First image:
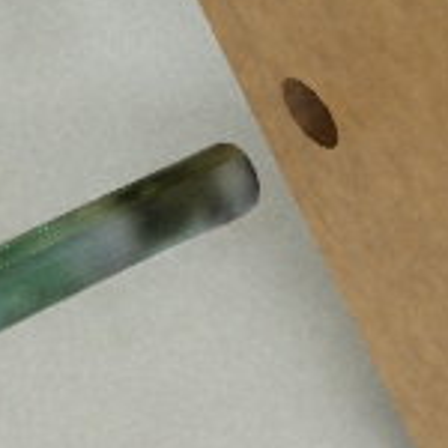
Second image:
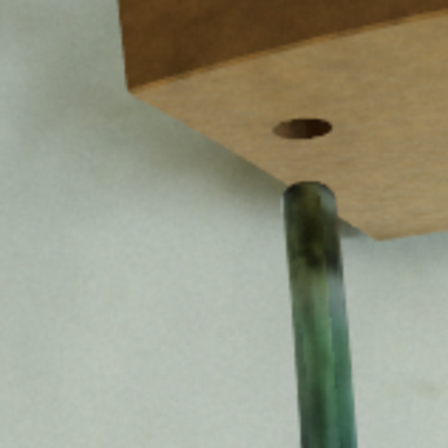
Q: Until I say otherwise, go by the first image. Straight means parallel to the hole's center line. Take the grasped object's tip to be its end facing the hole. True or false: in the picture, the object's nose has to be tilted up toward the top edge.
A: True
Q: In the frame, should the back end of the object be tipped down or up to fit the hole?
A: down
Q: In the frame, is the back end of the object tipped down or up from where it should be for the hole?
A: up
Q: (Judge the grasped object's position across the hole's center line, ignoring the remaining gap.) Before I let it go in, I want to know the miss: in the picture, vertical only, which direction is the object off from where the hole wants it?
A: Down
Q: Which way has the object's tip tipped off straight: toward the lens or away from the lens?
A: Away from the lens, by 8°.
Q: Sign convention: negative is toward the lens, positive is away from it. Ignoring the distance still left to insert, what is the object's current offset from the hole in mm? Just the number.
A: 1.6
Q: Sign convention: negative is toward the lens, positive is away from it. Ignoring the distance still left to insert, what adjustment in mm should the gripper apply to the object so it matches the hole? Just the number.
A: -1.6
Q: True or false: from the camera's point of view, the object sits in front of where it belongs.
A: False
